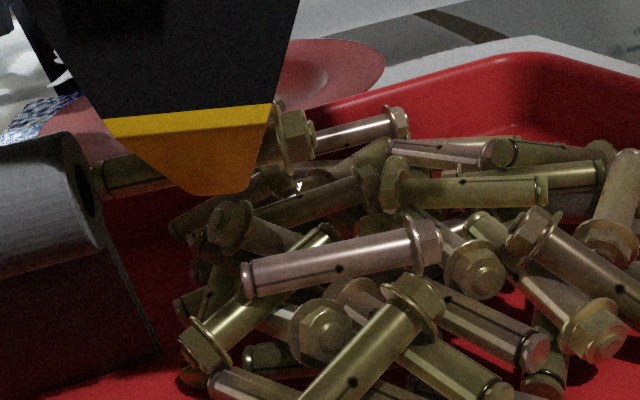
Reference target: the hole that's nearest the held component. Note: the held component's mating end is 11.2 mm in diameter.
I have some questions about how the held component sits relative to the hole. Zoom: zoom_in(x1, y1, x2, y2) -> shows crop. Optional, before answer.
zoom_in(60, 130, 170, 240)
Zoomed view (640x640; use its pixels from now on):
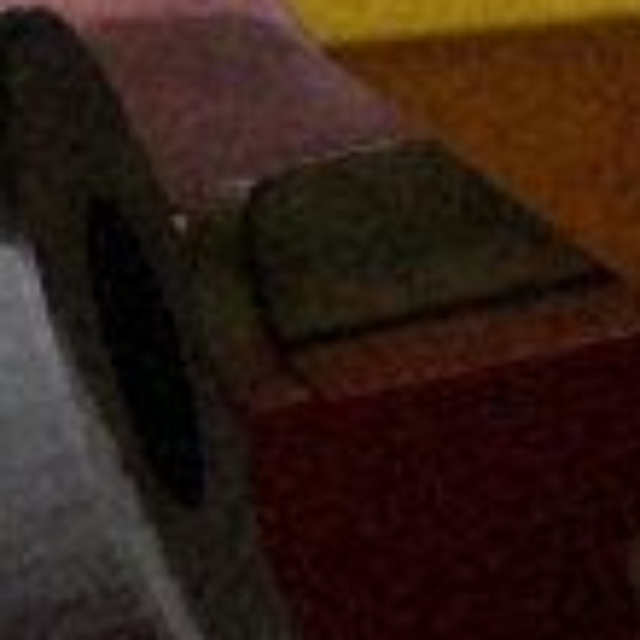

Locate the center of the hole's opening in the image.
(146, 354)

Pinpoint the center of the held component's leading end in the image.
(229, 300)

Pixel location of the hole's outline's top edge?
(97, 192)

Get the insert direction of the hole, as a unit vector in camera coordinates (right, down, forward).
[-0.95, 0.27, -0.13]

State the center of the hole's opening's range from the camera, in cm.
18.0 cm

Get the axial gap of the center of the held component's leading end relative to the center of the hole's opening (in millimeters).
3

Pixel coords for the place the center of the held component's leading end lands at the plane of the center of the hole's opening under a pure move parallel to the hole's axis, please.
(155, 319)

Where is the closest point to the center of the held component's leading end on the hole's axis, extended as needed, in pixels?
(222, 334)

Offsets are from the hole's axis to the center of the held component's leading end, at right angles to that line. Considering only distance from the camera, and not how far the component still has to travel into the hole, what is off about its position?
It is too far from the camera

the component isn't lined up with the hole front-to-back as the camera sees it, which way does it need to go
forward, toward the camera

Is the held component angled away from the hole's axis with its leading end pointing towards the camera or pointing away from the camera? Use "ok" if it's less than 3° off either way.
Away

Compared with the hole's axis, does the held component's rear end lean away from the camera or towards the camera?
Towards

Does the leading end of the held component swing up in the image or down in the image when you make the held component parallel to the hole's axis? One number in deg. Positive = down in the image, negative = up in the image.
2
